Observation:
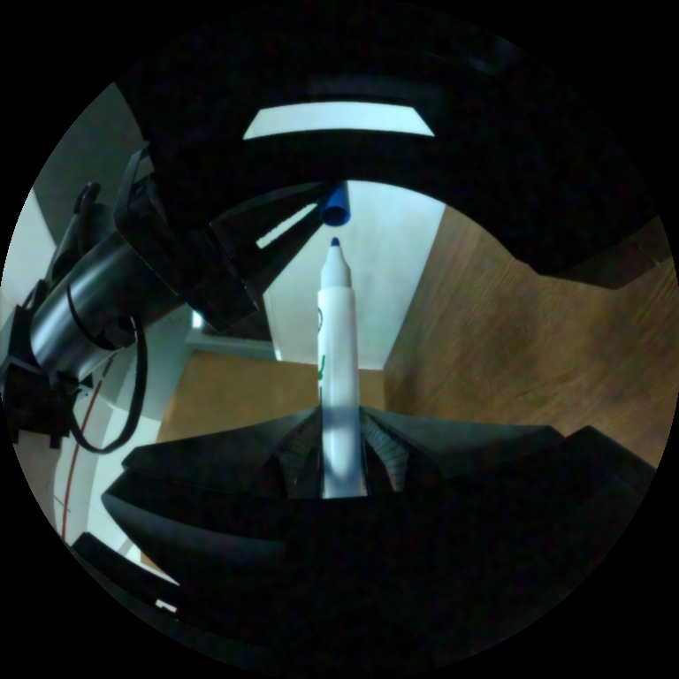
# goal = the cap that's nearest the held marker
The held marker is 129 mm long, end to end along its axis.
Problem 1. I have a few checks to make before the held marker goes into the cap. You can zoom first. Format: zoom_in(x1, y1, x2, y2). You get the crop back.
zoom_in(270, 190, 390, 310)
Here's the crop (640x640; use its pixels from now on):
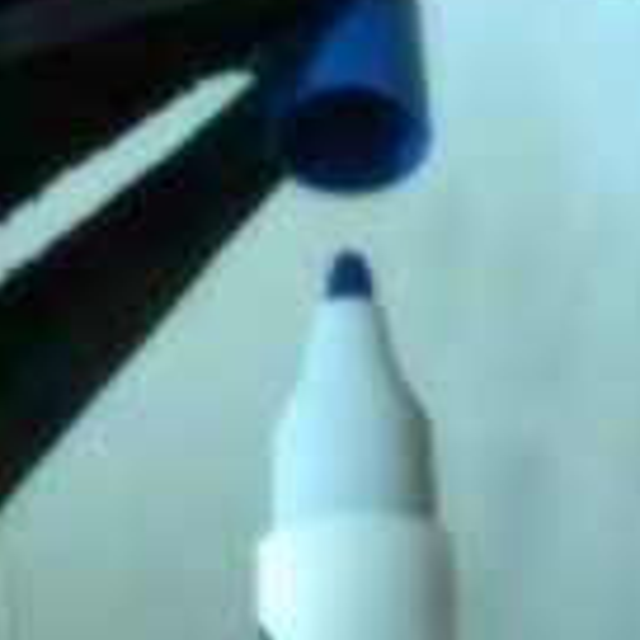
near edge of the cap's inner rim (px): [348, 85]
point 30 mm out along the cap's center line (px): [347, 388]

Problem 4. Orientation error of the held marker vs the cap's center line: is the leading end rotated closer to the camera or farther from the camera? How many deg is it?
9° closer

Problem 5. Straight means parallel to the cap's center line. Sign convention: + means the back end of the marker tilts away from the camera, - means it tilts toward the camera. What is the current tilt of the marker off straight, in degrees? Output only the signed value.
+9
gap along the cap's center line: 14.5 mm

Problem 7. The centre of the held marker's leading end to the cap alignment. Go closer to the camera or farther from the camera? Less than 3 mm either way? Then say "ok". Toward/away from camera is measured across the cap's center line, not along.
ok
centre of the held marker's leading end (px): [349, 252]
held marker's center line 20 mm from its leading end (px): [353, 458]
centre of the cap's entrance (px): [348, 139]
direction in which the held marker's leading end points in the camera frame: [-0.03, -0.99, 0.16]
